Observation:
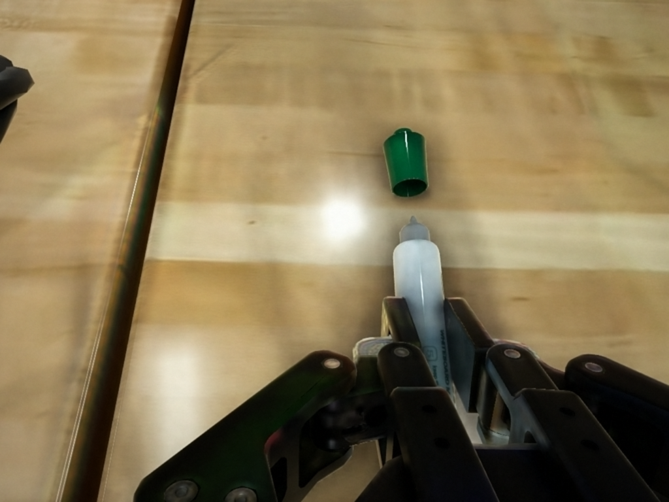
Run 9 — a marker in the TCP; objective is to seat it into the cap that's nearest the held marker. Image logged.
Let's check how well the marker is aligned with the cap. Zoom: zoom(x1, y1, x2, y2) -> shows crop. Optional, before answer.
zoom(330, 130, 510, 310)
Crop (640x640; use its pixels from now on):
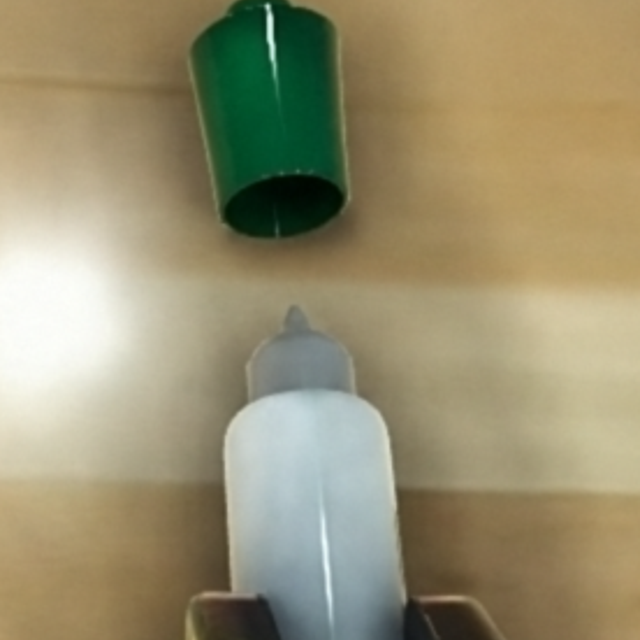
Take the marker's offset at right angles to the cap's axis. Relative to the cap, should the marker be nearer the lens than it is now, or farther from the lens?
Nearer
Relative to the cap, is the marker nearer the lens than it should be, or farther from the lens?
Farther
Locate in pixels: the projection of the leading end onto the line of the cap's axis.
[295, 298]
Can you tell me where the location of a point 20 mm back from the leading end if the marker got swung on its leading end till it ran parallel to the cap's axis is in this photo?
[315, 471]
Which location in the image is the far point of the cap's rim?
[287, 235]
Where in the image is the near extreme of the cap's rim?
[279, 175]
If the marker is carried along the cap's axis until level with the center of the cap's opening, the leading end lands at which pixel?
[282, 216]
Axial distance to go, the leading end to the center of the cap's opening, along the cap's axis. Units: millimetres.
12.0 mm
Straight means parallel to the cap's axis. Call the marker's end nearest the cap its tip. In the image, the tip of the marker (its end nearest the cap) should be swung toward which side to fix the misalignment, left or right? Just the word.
left
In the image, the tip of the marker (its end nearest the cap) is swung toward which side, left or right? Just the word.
right
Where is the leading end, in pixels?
[294, 307]
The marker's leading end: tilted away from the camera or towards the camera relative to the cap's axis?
Away
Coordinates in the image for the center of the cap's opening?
[283, 206]
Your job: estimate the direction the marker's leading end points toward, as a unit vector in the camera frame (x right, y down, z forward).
[0.01, -0.88, 0.48]
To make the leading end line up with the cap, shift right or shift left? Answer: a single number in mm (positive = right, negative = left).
+0.2
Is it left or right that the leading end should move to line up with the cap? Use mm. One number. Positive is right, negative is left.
+0.2
